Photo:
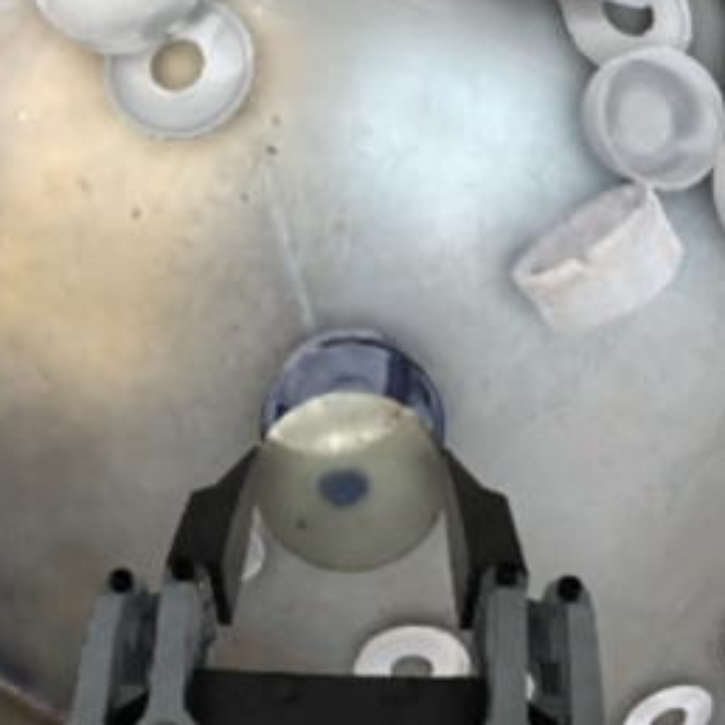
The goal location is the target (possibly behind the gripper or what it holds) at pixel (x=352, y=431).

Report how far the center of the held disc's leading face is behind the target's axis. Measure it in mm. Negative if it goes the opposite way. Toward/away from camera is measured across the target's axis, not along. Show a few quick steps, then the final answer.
Leading end at (350, 484), target at (352, 431)
Gap along the axis ≈ 28.4 mm
Pushed straight on, it lands at (350, 448)
Its miss has a component of 16.8 px away from the viewer
Scale that way ≈ 2.8 px/mm
Offset = 16.8 / 2.8 = 6.0 mm
So: 6.0
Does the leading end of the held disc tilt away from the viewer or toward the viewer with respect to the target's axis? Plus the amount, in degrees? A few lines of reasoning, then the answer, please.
Leading end at (350, 484)
10 mm back along its center line: (349, 498)
If it were straight, that would be at (349, 500)
The difference has a component of 2.0 px toward the viewer
At about 3.17 px/mm, that's 2.0 / 3.17 = 0.6 mm
Its back end leans asin(0.6 / 10) = 3° that way, so its leading end points away from the viewer
So: away, 3 degrees
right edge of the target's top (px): (446, 433)
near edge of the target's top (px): (353, 339)
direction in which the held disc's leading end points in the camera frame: [0.11, -0.31, 0.95]
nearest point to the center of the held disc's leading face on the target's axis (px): (352, 466)
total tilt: 4 degrees
